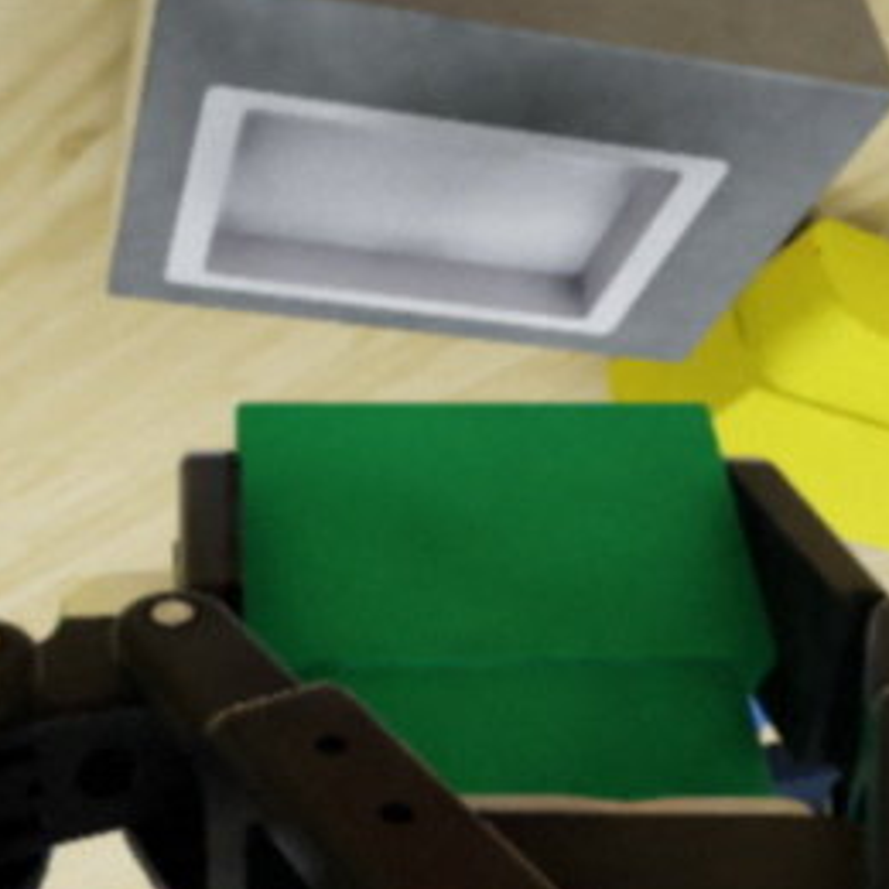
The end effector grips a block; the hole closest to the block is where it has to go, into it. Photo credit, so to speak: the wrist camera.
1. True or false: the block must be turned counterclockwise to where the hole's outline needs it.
False
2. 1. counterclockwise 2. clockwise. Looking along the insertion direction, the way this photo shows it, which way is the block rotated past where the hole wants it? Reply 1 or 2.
1
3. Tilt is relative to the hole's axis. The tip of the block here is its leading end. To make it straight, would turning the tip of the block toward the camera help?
Yes
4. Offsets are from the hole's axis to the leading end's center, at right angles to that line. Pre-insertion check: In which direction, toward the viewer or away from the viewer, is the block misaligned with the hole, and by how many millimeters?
Away from the viewer, 3.1 mm
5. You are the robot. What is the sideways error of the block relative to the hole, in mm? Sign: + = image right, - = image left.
-0.8 mm
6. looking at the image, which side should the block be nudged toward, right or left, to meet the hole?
right
